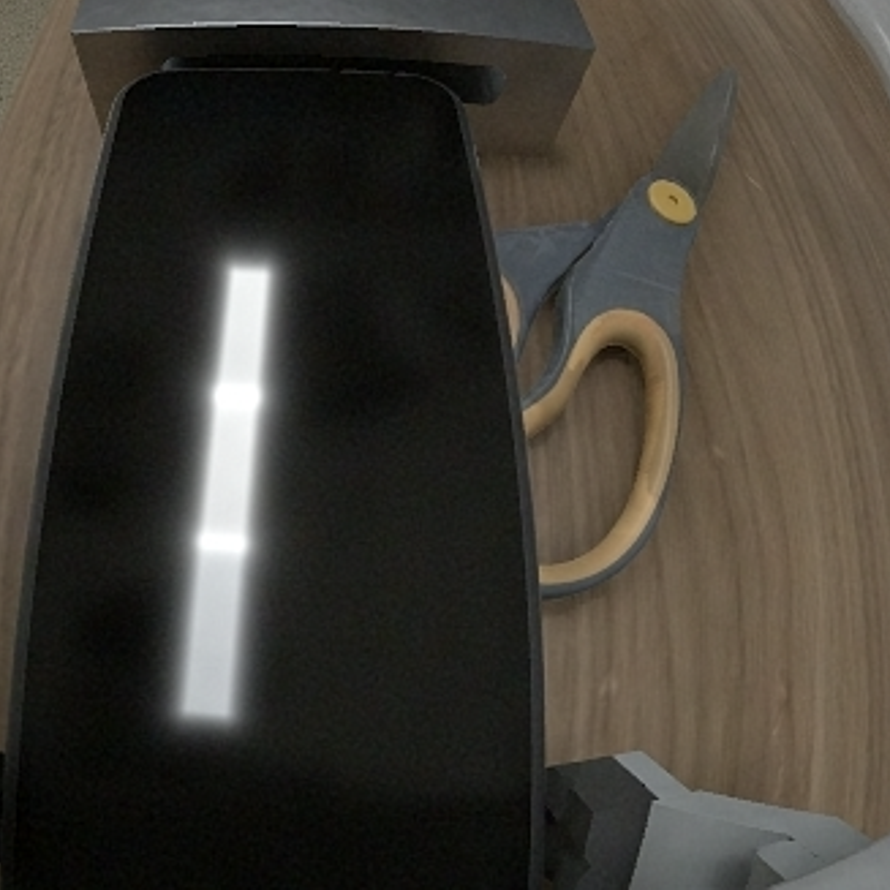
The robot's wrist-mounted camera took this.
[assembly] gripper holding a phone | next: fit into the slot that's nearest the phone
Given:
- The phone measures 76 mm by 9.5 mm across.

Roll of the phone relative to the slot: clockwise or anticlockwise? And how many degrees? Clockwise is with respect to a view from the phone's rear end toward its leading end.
0 degrees
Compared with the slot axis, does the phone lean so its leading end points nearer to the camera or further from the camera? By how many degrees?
4 degrees further
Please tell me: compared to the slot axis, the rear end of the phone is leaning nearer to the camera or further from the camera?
Nearer
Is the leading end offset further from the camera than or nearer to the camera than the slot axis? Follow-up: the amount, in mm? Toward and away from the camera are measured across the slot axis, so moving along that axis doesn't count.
2.8 mm nearer
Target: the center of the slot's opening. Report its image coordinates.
[335, 76]
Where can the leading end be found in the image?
[289, 78]
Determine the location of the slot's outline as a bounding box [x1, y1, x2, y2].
[164, 55, 504, 103]
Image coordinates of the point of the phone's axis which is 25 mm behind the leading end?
[289, 156]
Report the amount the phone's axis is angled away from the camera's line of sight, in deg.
39
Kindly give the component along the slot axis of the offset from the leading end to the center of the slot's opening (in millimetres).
3.4
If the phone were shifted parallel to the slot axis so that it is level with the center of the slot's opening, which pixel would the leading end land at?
[289, 68]
